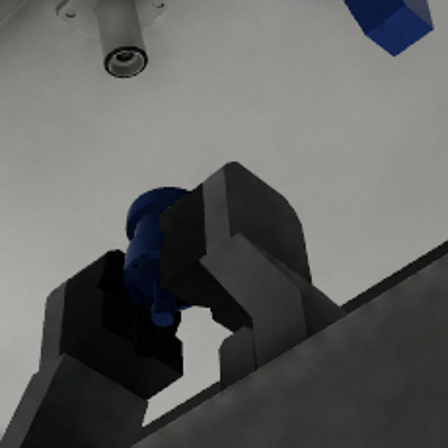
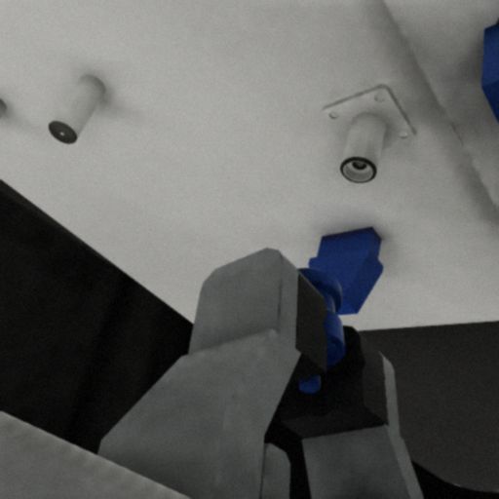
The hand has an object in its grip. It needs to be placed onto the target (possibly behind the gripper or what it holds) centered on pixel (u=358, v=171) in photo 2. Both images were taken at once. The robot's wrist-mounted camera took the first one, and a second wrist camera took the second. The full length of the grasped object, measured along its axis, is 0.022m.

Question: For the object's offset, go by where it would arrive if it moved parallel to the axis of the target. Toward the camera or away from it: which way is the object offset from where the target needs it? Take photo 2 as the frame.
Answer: Away
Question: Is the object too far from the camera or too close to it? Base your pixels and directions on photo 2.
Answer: Too far from the camera, by 2.2 mm.
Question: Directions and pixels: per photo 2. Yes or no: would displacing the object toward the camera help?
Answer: Yes
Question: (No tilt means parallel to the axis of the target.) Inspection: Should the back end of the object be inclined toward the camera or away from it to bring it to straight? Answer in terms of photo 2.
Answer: The back end should be inclined 11° away from the camera.
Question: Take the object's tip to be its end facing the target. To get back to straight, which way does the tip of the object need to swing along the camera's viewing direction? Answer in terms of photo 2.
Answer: Toward the camera
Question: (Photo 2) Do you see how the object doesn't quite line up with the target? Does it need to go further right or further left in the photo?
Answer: It needs to go further right.
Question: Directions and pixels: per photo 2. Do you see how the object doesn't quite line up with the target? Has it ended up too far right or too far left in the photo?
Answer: It's ended up too far left.
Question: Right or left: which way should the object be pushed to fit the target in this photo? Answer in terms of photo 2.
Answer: It should be pushed to the right.
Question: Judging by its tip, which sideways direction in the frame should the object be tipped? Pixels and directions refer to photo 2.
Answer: Right
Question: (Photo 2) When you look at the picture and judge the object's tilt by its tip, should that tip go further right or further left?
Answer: The tip should go further right.
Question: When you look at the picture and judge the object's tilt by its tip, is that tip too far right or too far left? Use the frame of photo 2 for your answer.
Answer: The tip is too far left.
